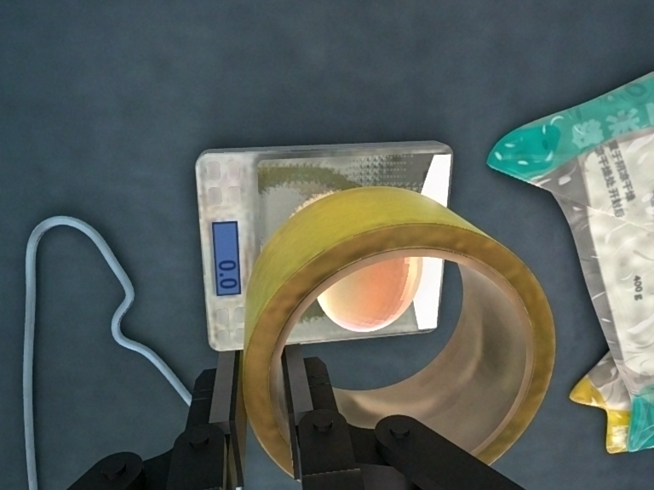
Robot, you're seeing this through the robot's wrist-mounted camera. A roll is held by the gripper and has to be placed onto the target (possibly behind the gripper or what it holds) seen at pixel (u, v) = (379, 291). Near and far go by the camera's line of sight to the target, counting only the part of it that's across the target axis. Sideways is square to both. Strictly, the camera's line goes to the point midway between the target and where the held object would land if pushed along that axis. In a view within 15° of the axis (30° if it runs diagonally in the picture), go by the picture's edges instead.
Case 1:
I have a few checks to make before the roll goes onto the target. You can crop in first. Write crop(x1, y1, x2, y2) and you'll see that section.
crop(160, 150, 500, 490)
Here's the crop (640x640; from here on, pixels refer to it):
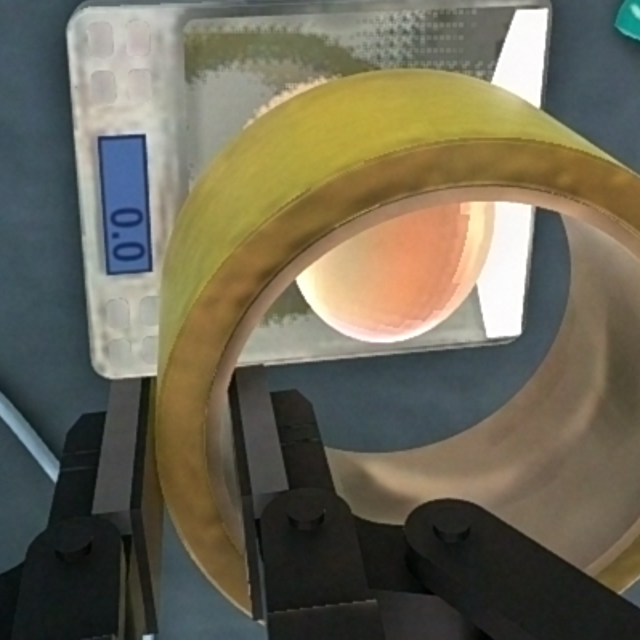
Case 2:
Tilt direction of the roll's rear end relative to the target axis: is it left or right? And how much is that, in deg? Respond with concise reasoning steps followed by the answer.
Leading end at (394, 295)
50 mm back along its center line: (458, 420)
If it were straight, that would be at (460, 420)
The difference has a component of 2.2 px left
At about 5.86 px/mm, that's 2.2 / 5.86 = 0.4 mm
Its rear end leans asin(0.4 / 50) = 0° that way
=> 0 deg
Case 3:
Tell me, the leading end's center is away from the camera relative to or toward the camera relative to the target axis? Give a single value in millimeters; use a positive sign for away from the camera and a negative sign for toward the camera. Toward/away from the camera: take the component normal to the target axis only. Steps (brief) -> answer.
Leading end at (394, 295), target at (413, 266)
Gap along the axis ≈ 3.7 mm
Pushed straight on, it lands at (390, 288)
Its miss has a component of 8.1 px away from the camera
Scale that way ≈ 3.99 px/mm
Offset = 8.1 / 3.99 = 2.0 mm
=> 2.0
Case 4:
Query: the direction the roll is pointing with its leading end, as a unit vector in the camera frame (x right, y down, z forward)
[-0.14, -0.31, 0.94]
